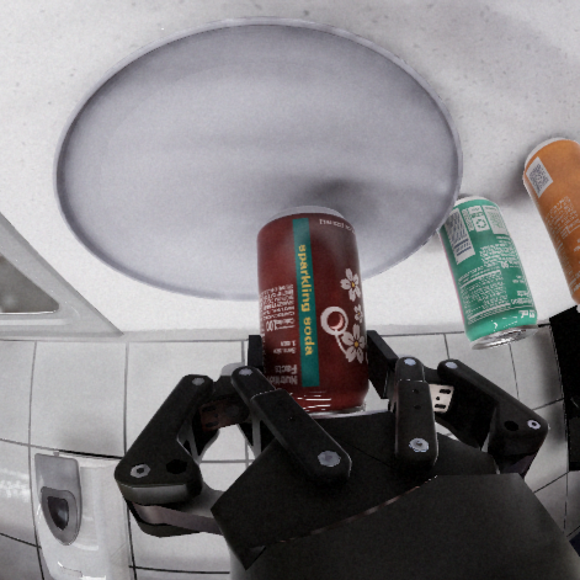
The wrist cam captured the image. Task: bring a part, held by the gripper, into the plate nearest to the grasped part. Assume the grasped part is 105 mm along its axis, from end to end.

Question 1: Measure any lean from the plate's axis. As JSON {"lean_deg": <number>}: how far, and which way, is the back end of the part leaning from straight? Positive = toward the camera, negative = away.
{"lean_deg": -10}
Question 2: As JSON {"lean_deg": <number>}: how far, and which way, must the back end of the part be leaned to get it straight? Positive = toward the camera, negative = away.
{"lean_deg": 10}
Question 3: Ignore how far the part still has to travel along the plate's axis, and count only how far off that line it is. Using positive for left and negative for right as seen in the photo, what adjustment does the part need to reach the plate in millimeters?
+27.4 mm
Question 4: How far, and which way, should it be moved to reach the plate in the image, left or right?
27.4 mm left
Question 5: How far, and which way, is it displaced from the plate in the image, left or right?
27.4 mm right
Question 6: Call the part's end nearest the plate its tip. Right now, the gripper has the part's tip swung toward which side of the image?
Right
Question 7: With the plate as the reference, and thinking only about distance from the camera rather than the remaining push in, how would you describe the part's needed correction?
Further from the camera
